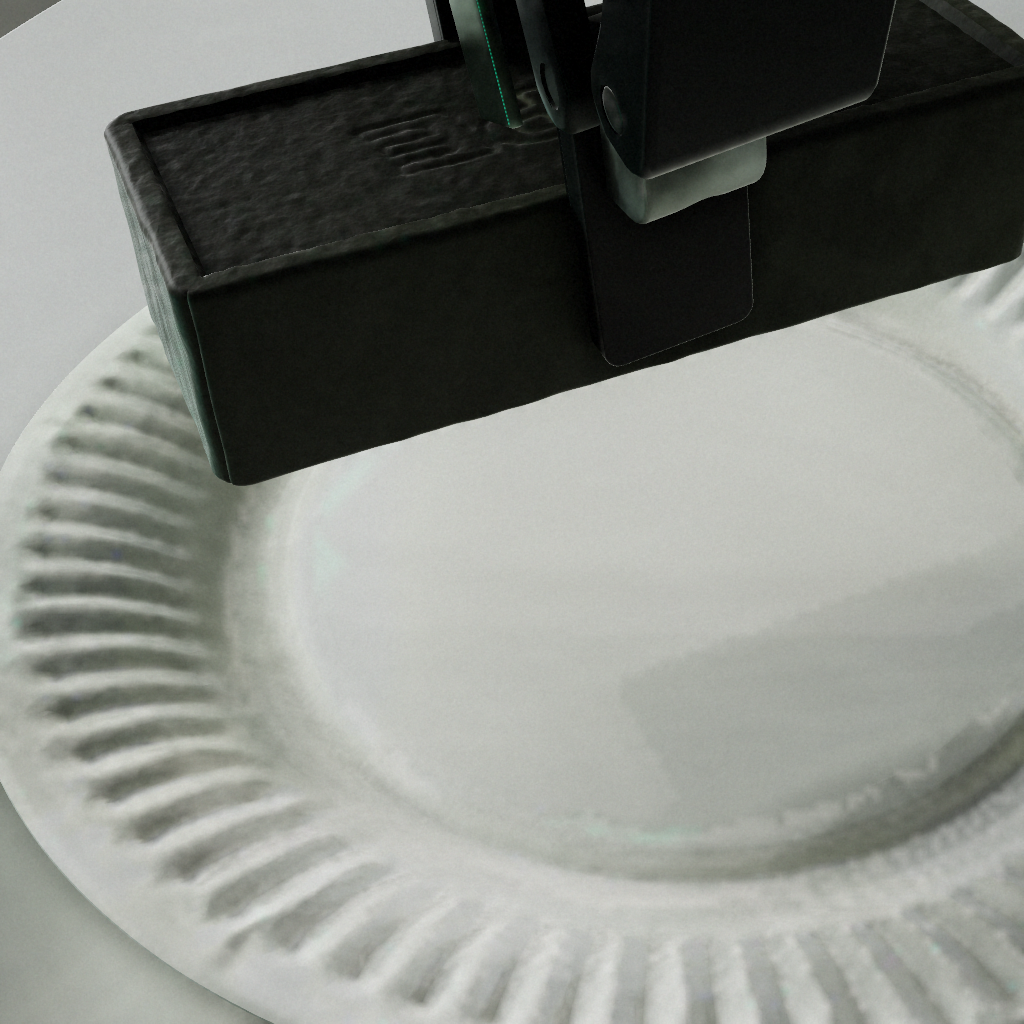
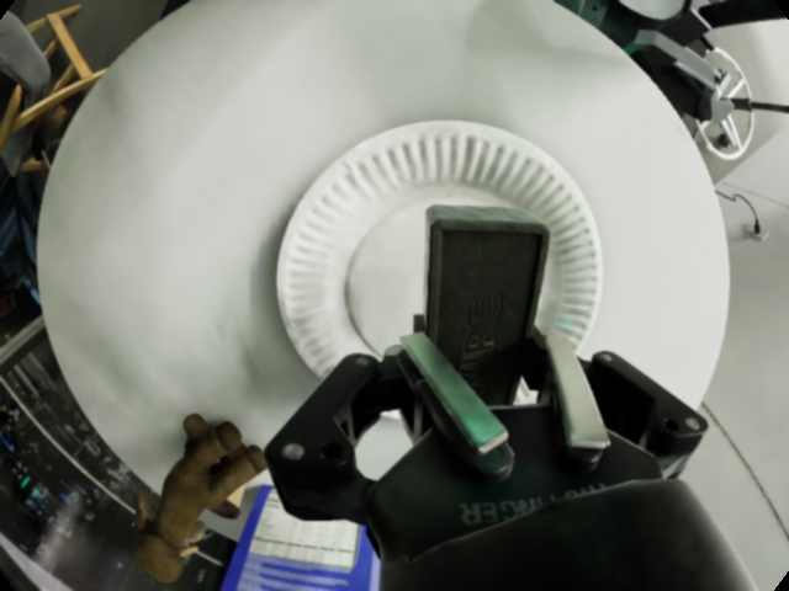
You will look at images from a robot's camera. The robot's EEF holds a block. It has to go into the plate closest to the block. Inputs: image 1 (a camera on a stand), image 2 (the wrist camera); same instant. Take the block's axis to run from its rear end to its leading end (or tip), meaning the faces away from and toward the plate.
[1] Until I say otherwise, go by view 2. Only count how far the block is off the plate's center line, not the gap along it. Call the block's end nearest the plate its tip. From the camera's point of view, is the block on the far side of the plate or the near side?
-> The near side
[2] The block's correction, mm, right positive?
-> -4.5 mm
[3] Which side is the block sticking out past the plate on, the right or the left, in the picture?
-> right
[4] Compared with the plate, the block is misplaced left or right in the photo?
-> Right
